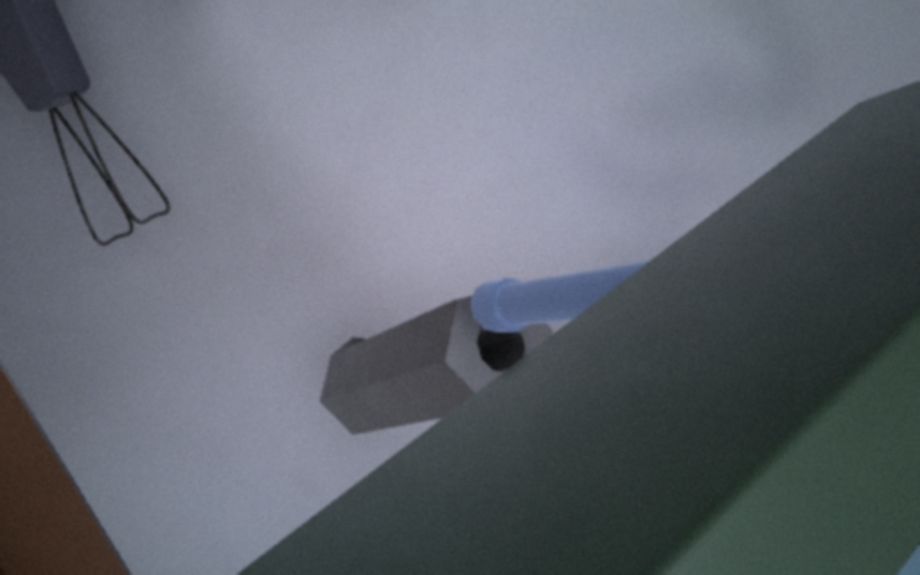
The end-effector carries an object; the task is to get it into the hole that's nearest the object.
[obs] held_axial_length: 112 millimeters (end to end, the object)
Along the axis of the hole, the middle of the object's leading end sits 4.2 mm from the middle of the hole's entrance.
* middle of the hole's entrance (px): (500, 345)
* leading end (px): (491, 306)
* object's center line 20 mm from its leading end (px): (554, 299)
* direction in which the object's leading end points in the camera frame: [-0.36, 0.07, 0.93]
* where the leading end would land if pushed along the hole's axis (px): (478, 312)
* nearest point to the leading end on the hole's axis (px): (514, 341)
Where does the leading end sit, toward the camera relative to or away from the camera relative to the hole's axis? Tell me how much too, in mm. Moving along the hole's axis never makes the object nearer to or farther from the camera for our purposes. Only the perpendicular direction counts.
toward, 1.6 mm
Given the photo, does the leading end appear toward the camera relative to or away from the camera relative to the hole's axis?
toward
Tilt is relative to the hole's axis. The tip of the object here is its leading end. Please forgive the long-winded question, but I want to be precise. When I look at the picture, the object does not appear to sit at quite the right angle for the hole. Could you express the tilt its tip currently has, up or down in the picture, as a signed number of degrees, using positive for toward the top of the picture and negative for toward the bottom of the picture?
+6°
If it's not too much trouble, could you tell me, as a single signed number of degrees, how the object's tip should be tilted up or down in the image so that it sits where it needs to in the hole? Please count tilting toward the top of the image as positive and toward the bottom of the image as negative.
-6°
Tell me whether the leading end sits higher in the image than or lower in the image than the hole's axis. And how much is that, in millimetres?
higher, 5.8 mm
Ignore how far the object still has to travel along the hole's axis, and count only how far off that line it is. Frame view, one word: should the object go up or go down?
down
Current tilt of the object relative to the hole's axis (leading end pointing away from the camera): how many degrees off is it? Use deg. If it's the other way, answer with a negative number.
6
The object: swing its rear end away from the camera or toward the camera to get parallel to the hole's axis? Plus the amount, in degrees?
away, 6°
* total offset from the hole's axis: 6.0 mm
